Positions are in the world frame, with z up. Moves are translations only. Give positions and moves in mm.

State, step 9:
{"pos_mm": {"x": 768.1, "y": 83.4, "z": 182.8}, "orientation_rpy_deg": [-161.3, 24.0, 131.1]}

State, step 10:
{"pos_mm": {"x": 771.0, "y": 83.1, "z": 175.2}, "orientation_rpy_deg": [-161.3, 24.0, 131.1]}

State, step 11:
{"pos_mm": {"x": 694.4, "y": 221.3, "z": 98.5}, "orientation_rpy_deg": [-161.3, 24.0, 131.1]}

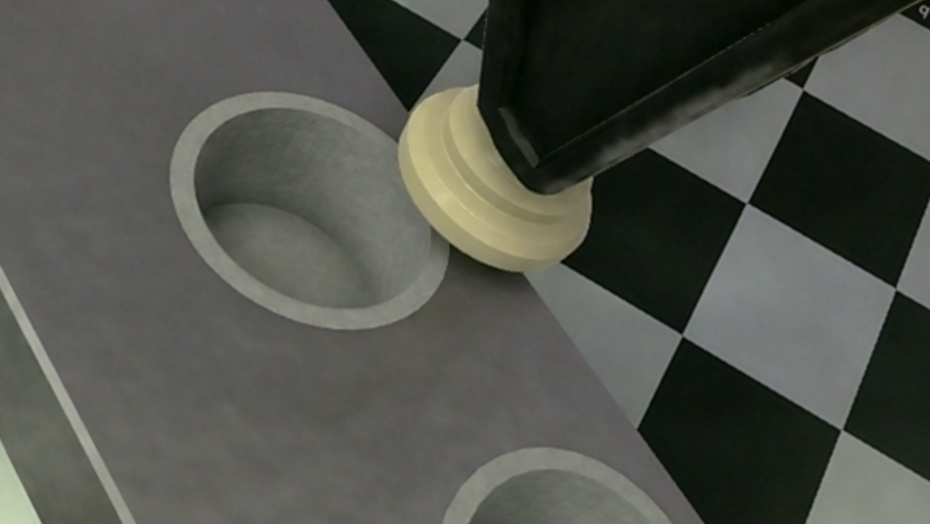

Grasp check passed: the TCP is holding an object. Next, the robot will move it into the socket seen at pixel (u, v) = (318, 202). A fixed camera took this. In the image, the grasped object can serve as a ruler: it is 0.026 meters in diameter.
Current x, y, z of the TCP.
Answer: {"x": 694.4, "y": 221.3, "z": 98.5}
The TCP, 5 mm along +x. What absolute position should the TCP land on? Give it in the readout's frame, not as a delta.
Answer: {"x": 699.4, "y": 221.3, "z": 98.5}
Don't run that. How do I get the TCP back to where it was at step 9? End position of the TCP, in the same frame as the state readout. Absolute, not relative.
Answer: {"x": 768.1, "y": 83.4, "z": 182.8}
